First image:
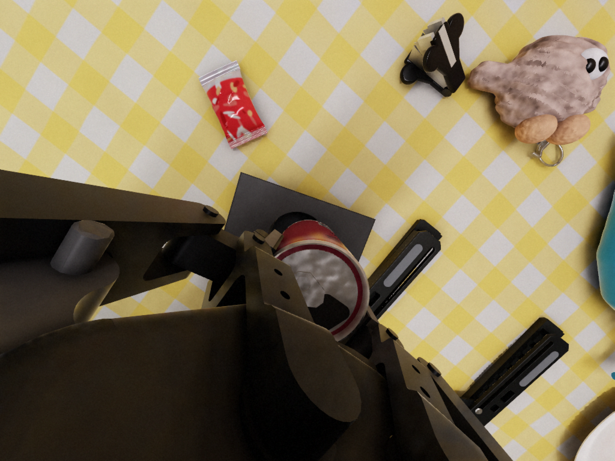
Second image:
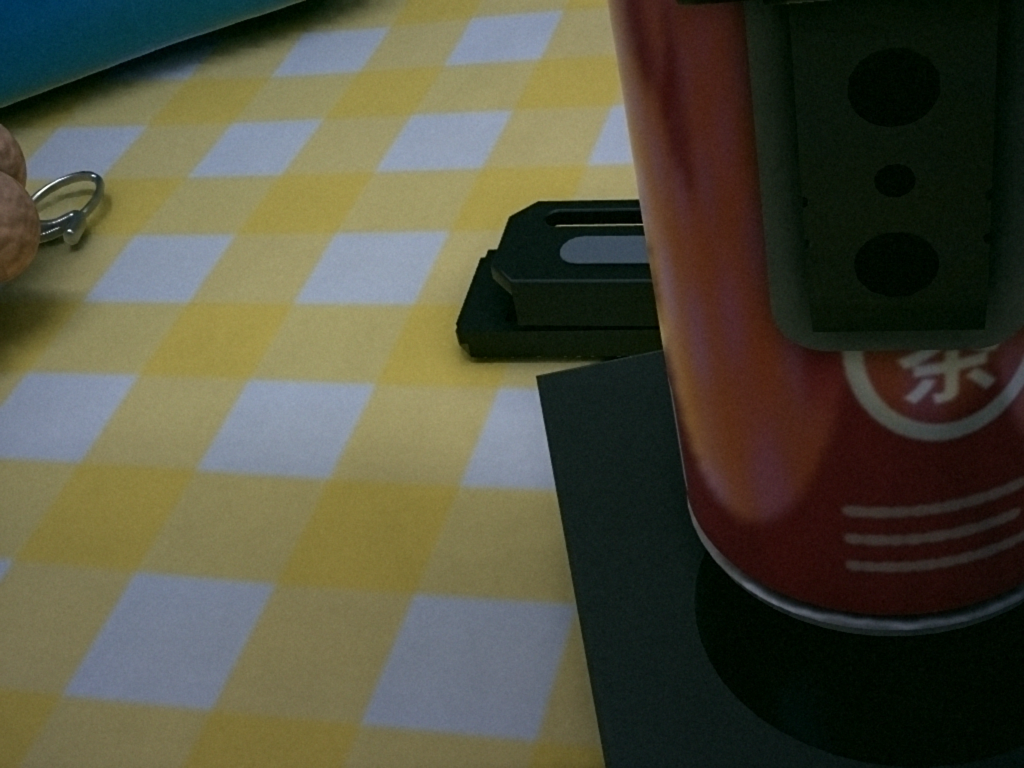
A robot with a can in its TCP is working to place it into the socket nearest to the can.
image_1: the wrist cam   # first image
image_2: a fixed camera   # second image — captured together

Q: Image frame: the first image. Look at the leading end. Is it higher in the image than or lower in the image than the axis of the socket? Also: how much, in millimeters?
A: Lower, 5 mm
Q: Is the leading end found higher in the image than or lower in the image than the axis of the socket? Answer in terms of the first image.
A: Lower
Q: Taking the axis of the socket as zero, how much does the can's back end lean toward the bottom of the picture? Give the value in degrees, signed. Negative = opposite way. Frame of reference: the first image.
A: -1
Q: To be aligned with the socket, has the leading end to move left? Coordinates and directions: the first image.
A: Yes
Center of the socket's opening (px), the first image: (296, 241)
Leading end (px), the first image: (308, 249)
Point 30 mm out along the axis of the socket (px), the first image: (295, 250)
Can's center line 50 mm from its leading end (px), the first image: (309, 269)
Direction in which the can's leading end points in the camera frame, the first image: [-0.02, -0.15, 0.99]
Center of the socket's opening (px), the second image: (898, 592)
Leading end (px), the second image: (884, 485)
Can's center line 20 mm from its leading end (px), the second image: (880, 368)
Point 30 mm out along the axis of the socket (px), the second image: (896, 416)
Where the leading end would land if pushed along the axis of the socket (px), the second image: (885, 527)
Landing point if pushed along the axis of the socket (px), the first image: (308, 247)
